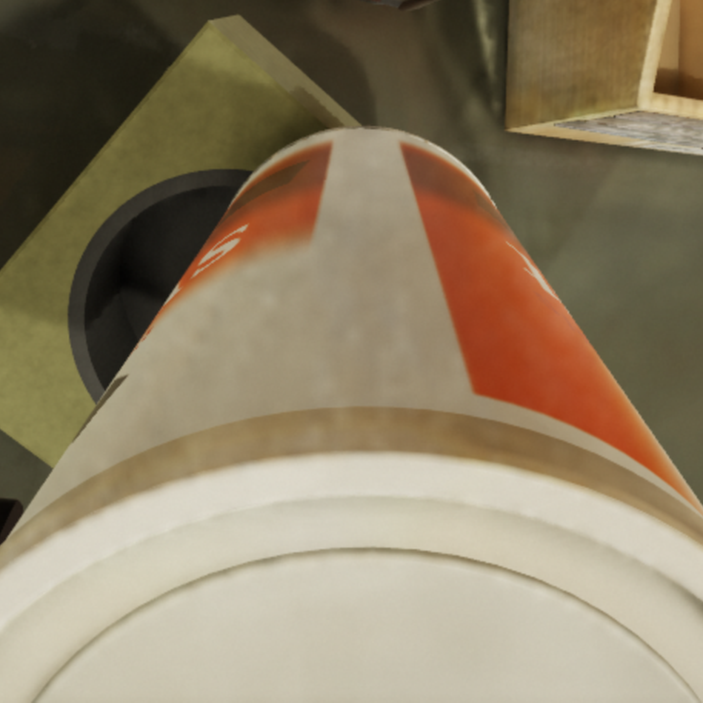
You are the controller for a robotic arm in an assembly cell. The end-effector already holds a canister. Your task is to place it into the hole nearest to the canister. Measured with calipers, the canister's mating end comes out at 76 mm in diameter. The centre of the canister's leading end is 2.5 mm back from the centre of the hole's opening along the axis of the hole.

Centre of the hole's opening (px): x=232, y=330
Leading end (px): x=362, y=273
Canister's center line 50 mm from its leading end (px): x=362, y=338
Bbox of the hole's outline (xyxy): [84, 186, 378, 462]
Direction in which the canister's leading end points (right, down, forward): [0.00, -0.26, 0.97]

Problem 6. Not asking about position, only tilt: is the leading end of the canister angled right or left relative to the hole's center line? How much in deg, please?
Right, 1 deg

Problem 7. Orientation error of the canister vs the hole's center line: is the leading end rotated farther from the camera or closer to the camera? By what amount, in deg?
Farther, 1 deg

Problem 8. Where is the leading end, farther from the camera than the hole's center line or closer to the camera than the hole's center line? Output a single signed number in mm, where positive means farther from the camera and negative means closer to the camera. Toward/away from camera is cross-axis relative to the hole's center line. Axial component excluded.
-22.7

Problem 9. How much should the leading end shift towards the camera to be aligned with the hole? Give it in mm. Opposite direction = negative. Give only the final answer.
-22.7
